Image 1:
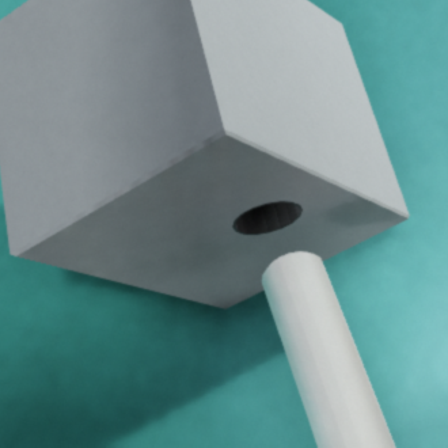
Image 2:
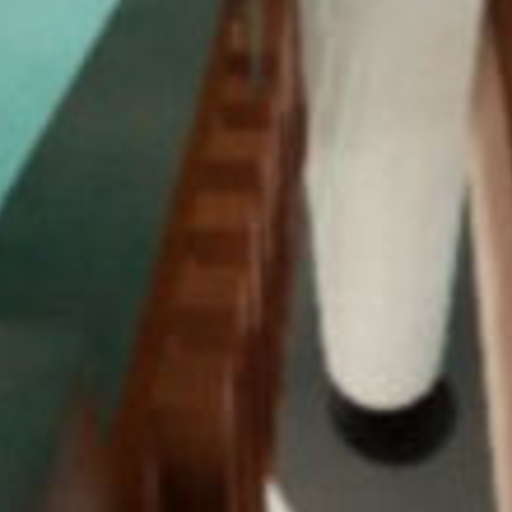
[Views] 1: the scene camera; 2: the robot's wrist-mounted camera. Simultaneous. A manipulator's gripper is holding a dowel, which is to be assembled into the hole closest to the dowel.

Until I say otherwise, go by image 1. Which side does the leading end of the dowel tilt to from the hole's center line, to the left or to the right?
left

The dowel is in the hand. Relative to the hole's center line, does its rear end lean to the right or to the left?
right

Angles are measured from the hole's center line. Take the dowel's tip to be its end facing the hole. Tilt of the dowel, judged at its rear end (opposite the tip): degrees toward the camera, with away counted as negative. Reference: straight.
11°

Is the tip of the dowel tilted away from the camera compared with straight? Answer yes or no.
yes

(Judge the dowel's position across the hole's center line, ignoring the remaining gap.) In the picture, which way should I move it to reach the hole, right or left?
left

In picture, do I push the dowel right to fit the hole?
No

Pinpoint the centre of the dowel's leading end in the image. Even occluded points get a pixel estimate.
(290,267)

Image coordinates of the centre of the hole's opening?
(267,218)

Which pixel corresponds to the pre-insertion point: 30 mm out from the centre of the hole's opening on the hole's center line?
(314,392)

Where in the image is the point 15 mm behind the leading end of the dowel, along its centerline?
(319,346)

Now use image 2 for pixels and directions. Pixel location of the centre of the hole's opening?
(393,406)

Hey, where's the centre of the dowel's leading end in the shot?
(383,354)

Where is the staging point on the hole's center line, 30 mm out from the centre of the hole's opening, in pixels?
(419,222)

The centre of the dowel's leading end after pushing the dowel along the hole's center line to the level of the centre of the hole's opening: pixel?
(377,404)

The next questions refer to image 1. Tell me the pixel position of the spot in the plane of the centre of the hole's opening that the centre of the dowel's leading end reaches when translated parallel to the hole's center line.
(276,216)
